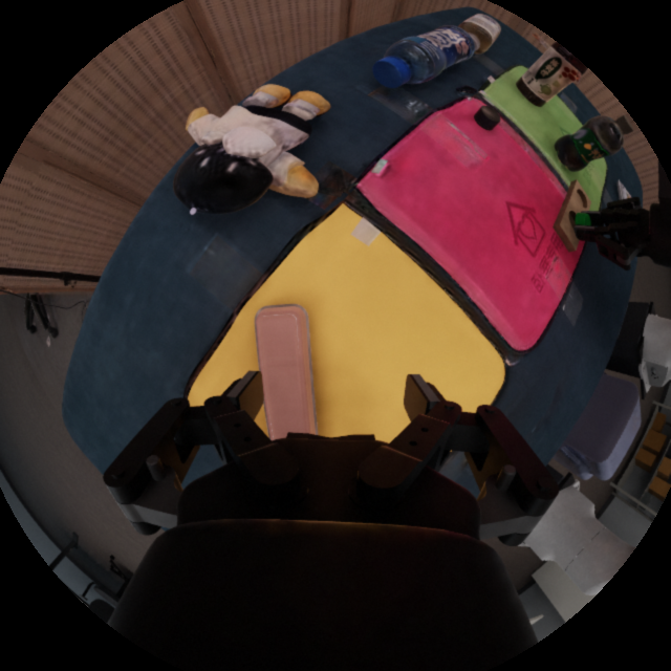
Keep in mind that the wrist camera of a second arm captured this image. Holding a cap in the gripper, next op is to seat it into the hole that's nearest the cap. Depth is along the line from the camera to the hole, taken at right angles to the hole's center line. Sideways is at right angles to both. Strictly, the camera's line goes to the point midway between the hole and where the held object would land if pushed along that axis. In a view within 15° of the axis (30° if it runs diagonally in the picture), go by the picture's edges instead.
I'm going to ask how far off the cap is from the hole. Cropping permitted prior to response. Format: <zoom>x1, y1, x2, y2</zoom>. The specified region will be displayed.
<zoom>520, 180, 630, 290</zoom>
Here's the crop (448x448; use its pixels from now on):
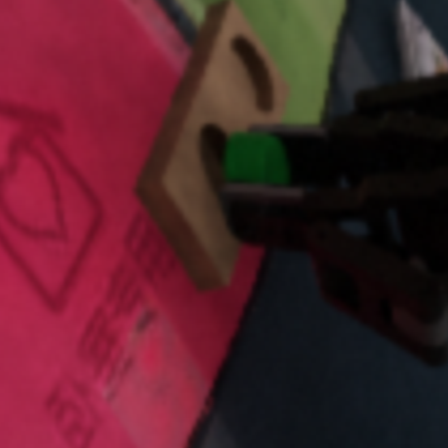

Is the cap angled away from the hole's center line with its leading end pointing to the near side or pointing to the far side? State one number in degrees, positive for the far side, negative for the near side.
-5

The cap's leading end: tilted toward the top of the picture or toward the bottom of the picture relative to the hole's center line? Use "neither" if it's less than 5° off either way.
Up

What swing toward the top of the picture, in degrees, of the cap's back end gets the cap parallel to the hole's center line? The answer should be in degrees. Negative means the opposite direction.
18

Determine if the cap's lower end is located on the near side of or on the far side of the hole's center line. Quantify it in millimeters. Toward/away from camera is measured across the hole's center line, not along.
Hard to tell from this view: probably between 11.0 mm to the near side and 4.0 mm to the far side. A closer look or another angle would help.
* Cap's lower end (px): [238, 172]
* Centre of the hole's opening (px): [223, 166]
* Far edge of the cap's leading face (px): [251, 166]
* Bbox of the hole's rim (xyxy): [198, 123, 245, 209]
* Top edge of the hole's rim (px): [207, 123]
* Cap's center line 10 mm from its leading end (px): [260, 174]
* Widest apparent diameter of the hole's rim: 91 px
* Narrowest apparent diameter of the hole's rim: 38 px
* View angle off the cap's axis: 67°
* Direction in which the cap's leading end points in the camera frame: [-0.23, -0.35, 0.91]
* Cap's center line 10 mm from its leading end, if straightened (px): [257, 166]
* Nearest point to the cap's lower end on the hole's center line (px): [233, 163]
